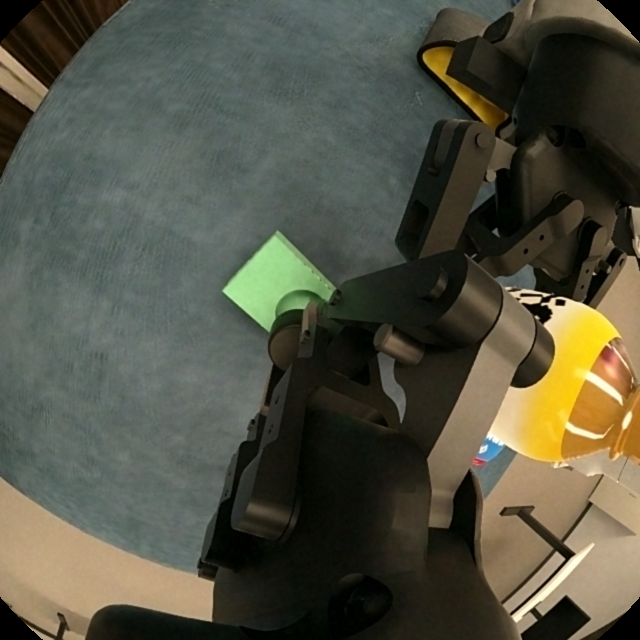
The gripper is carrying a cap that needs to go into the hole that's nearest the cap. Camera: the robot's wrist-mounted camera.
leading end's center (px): (298, 334)
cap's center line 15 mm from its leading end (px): (297, 349)
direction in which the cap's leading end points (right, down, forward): [-0.05, -0.43, 0.90]
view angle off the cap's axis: 28 degrees
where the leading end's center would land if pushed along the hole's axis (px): (298, 317)

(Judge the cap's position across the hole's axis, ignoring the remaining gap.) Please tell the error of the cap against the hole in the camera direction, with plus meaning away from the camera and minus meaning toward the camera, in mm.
+1.6 mm

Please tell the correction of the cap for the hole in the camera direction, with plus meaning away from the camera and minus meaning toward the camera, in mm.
-1.6 mm

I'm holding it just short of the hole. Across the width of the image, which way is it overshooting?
To the left.

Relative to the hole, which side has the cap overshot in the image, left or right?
Left
